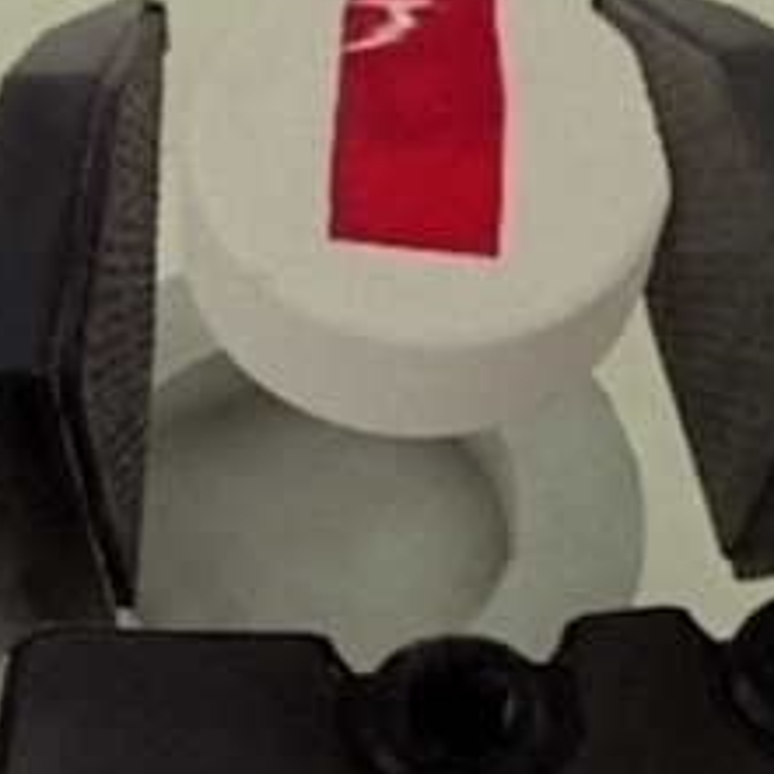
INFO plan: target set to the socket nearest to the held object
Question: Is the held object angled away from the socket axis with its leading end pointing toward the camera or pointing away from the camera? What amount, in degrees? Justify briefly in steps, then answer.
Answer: If it were straight, the held object would be seen about 41° from end-on
It's seen about 33° from end-on
Its rear end leans 41 - 33 = 8° toward the camera, so its leading end points away from the camera
So: away, 8 degrees
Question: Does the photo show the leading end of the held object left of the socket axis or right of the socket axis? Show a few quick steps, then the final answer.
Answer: Leading end at (418, 221), socket at (306, 498)
Gap along the axis ≈ 28.8 mm
Pushed straight in, it lands at (409, 402)
Its miss has a component of 103.7 px right
Scale that way ≈ 10.1 px/mm
Offset = 103.7 / 10.1 = 10.3 mm
So: right
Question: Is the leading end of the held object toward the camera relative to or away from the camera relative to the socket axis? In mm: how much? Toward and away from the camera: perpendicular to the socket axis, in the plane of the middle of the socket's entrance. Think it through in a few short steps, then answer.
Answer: Leading end at (418, 221), socket at (306, 498)
Gap along the axis ≈ 28.8 mm
Pushed straight in, it lands at (409, 402)
Its miss has a component of 95.0 px away from the camera
Scale that way ≈ 8.36 px/mm
Offset = 95.0 / 8.36 = 11.4 mm
So: away, 11.4 mm
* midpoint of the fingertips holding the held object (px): (410, 5)
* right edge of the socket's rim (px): (520, 493)
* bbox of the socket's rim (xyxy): [93, 335, 518, 691]
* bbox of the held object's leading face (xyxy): [181, 46, 646, 438]
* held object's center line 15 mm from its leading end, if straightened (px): (423, 93)
